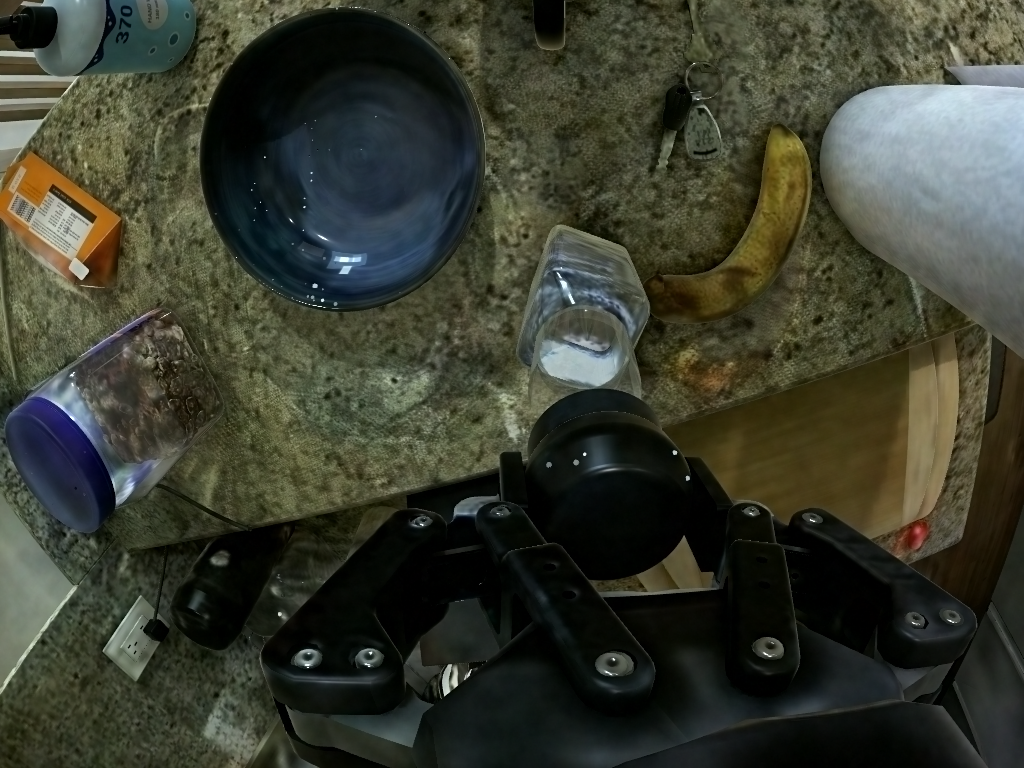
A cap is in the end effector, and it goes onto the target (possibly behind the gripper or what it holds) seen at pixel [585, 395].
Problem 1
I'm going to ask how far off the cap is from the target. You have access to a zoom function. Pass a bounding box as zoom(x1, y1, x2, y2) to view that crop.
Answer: zoom(450, 310, 740, 600)
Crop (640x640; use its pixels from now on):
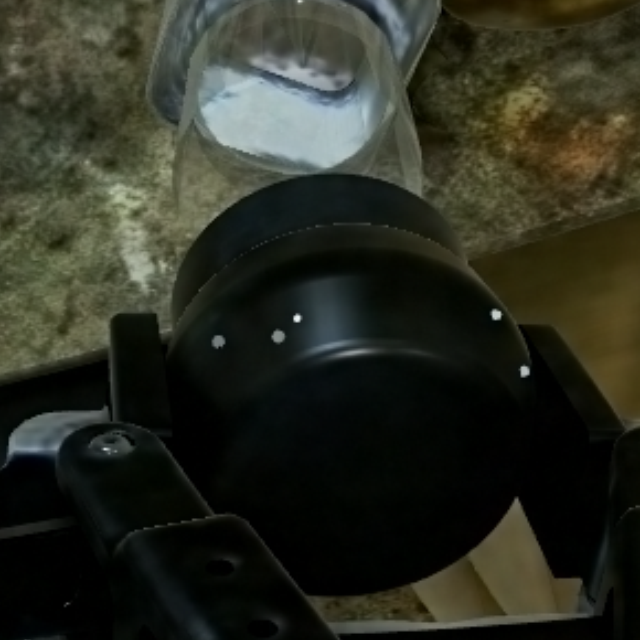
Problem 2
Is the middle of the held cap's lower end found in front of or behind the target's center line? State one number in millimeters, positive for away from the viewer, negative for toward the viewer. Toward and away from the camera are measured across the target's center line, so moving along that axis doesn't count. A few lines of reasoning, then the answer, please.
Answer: Leading end at [322, 307], target at [298, 187]
Gap along the axis ≈ 27.1 mm
Pushed straight on, it lands at [317, 218]
Its miss has a component of 31.5 px away from the viewer
Scale that way ≈ 4.92 px/mm
Offset = 31.5 / 4.92 = 6.4 mm
So: 6.4
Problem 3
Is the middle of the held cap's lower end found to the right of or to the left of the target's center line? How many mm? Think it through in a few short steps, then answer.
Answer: Leading end at [322, 307], target at [298, 187]
Gap along the axis ≈ 27.1 mm
Pushed straight on, it lands at [317, 218]
Its miss has a component of 17.8 px to the right
Scale that way ≈ 5.68 px/mm
Offset = 17.8 / 5.68 = 3.1 mm
So: right, 3.1 mm
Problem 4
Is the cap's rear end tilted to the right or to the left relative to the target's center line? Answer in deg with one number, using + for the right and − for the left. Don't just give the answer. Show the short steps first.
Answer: Leading end at [322, 307]
30 mm back along its center line: [349, 430]
If it were straight, that would be at [328, 434]
The difference has a component of 20.7 px to the right
At about 7.35 px/mm, that's 20.7 / 7.35 = 2.8 mm
Its rear end leans asin(2.8 / 30) = 5° that way, so its leading end points to the left
So: 5
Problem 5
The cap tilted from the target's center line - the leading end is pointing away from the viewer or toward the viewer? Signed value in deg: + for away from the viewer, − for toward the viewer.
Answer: 1
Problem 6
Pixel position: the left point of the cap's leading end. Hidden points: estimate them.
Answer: [171, 321]
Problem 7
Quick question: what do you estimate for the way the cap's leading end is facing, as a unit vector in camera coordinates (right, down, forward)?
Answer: [0.01, -0.45, 0.89]
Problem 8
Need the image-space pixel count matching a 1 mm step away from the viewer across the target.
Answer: 5.0
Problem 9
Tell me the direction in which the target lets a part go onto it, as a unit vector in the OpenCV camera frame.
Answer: [0.10, -0.47, 0.87]
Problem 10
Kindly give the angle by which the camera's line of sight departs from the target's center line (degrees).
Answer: 29 degrees
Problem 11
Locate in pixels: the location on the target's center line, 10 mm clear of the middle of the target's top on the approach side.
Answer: [299, 217]
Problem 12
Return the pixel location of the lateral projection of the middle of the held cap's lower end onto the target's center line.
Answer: [300, 274]
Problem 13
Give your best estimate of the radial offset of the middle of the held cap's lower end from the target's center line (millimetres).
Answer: 7.1 mm
